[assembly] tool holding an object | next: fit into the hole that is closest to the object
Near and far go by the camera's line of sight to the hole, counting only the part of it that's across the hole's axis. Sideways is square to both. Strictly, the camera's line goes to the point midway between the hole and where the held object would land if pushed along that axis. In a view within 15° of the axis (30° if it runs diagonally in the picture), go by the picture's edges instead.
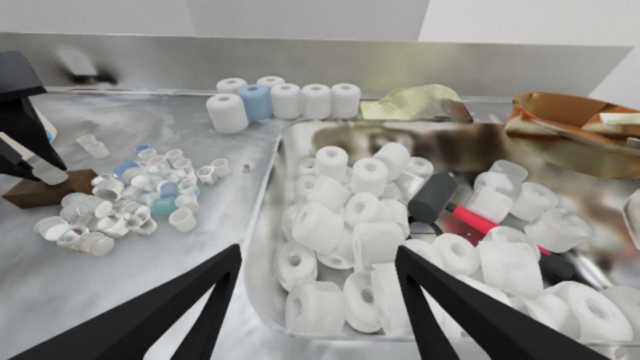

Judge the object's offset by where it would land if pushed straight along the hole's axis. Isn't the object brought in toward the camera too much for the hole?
Yes
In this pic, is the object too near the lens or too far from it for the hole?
Too near
